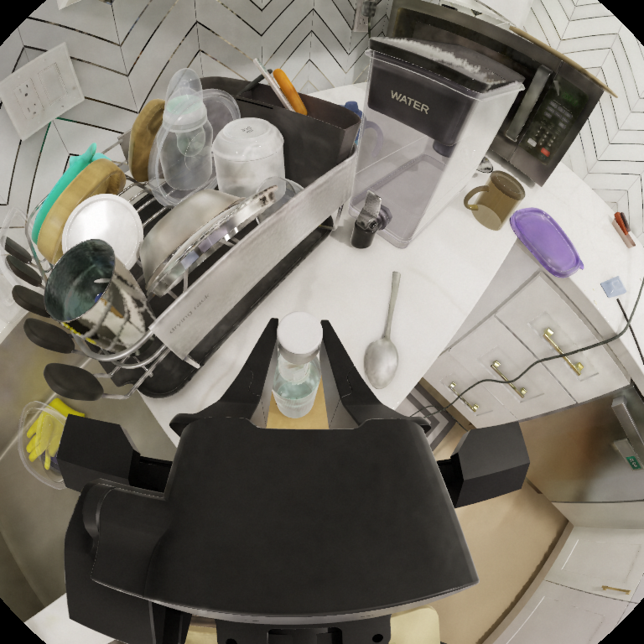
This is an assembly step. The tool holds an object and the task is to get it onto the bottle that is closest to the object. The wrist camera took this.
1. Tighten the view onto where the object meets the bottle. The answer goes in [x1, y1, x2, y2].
[240, 310, 340, 410]
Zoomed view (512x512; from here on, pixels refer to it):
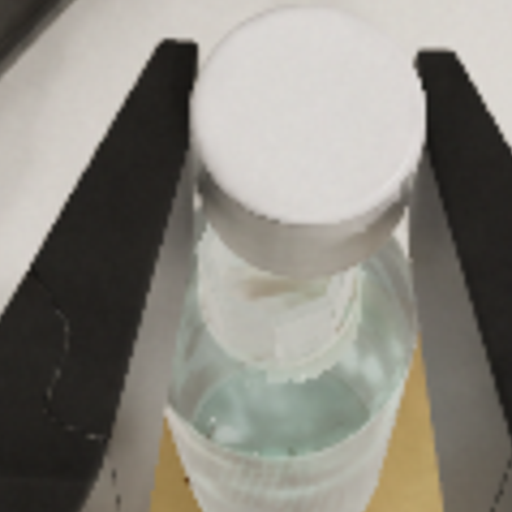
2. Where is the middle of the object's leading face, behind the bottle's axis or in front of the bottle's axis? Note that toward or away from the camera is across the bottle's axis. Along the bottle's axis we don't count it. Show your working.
Bottom at [303, 175], bottle at [276, 250]
Gap along the axis ≈ 10.4 mm
Pushed straight on, it lands at [303, 208]
Its miss has a component of 42.1 px away from the viewer
Scale that way ≈ 8.36 px/mm
Offset = 42.1 / 8.36 = 5.0 mm
Answer: behind
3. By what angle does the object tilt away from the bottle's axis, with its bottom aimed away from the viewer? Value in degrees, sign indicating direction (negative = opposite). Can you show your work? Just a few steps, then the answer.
Bottom at [303, 175]
20 mm back along its center line: [308, 112]
If it were straight, that would be at [305, 100]
The difference has a component of 12.1 px toward the viewer
At about 9.67 px/mm, that's 12.1 / 9.67 = 1.3 mm
Its top leans asin(1.3 / 20) = 4° that way, so its bottom points away from the viewer
Answer: 4
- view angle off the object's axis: 17 degrees
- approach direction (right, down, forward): [-0.08, 0.43, 0.90]
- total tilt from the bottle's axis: 4 degrees
